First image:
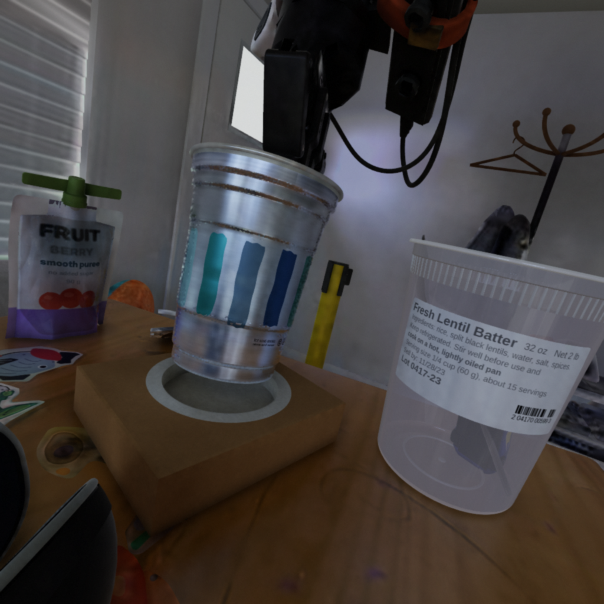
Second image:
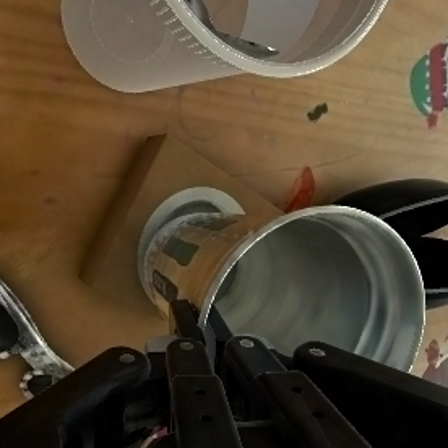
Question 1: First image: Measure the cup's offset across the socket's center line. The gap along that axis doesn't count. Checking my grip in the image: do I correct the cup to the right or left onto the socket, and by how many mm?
Right, 1.1 mm
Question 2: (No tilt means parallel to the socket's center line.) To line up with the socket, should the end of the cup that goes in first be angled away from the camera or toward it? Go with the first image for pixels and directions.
away
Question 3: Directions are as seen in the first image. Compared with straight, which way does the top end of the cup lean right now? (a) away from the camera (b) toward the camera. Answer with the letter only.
a
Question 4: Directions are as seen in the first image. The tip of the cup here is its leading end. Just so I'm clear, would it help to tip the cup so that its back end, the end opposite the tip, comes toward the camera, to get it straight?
Yes
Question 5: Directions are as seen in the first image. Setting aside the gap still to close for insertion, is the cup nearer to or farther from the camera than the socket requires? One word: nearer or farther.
farther
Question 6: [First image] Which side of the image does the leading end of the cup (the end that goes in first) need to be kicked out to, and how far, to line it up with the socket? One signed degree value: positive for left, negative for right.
-3°
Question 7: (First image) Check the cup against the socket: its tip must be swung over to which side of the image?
Right
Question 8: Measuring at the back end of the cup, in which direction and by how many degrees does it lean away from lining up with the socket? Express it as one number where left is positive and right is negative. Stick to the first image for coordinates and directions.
-3°
